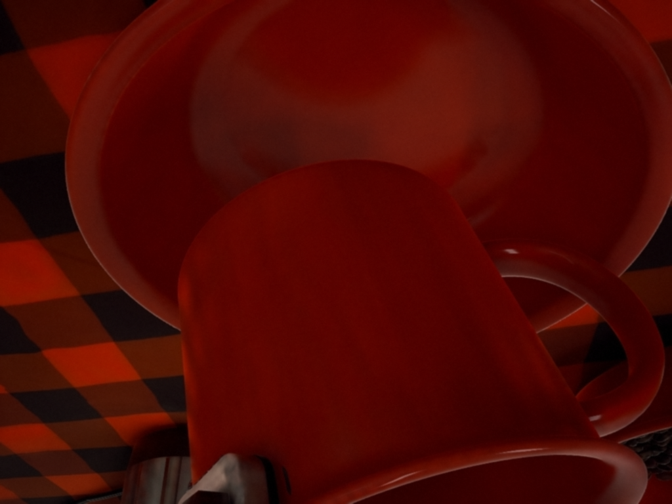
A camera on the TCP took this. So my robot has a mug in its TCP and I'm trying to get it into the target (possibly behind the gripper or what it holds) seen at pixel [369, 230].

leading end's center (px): (324, 268)
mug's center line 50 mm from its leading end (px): (377, 431)
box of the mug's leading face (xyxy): [181, 155, 456, 353]
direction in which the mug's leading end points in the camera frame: [-0.25, -0.71, 0.66]
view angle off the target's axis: 49°
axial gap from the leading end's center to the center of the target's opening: 11 mm
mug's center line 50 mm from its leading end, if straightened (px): (324, 444)
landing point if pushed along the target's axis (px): (324, 238)
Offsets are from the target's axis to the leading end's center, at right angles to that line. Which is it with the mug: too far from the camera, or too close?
Too far from the camera, 3 mm.
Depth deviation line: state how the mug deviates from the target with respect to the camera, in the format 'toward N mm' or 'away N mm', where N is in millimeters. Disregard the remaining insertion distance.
away 3 mm
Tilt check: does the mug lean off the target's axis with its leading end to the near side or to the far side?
far side
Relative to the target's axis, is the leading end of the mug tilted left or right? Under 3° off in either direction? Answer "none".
left
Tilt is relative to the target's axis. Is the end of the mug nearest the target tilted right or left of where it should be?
left
